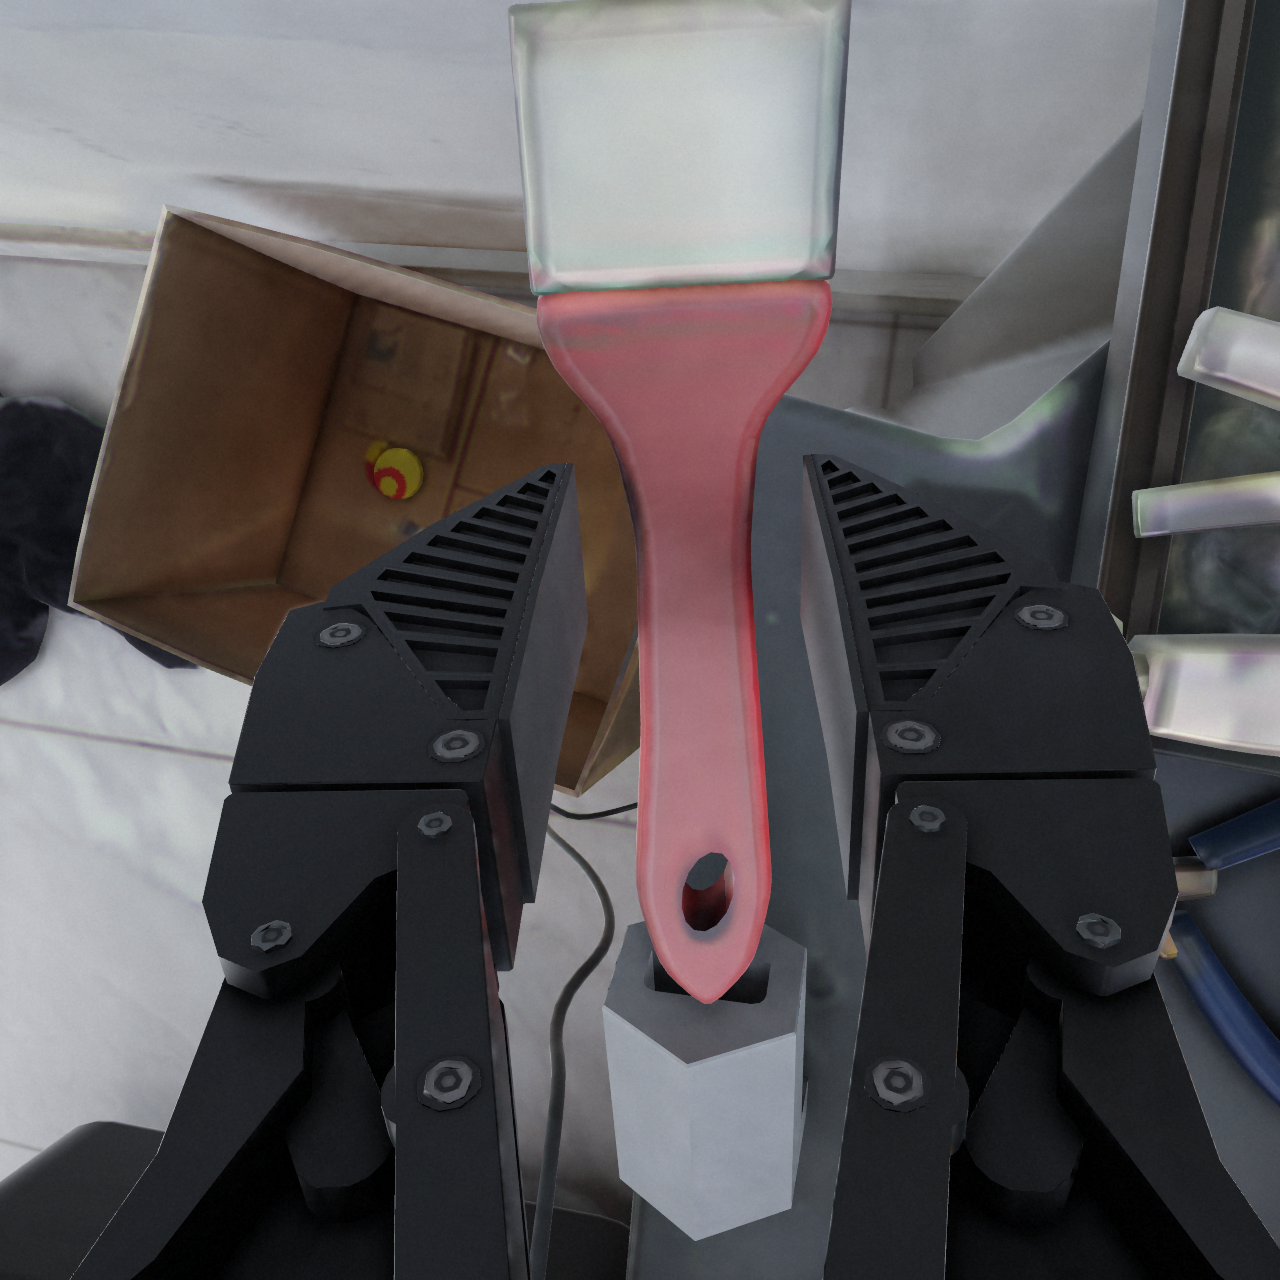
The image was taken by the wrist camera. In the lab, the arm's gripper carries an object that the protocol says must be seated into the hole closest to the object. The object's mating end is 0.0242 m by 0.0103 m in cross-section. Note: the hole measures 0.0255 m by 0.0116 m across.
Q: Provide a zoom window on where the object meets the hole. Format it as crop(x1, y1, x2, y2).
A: crop(390, 620, 1050, 1280)
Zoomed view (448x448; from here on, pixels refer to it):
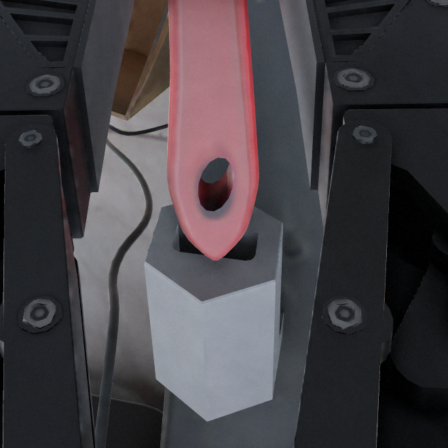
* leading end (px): (215, 249)
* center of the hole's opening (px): (215, 241)
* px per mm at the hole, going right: 3.3
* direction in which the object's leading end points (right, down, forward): [0.05, 0.85, 0.52]
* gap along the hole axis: 9 mm
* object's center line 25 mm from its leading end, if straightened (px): (212, 185)
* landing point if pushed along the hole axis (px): (215, 272)
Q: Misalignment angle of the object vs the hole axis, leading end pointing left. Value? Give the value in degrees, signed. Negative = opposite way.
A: 0
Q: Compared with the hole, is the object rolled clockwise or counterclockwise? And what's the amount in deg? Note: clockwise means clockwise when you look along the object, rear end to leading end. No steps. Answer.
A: 11° counterclockwise
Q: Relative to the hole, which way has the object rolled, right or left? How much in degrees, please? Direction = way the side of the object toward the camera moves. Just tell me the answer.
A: 11° right
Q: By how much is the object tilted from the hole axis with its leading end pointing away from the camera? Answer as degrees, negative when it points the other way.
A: 0
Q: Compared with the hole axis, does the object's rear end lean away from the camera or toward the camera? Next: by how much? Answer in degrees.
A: 0°
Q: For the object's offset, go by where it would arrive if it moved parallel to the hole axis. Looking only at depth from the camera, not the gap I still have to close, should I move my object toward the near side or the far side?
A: Toward the far side.
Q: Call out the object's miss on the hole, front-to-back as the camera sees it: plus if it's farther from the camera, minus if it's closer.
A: -12 mm
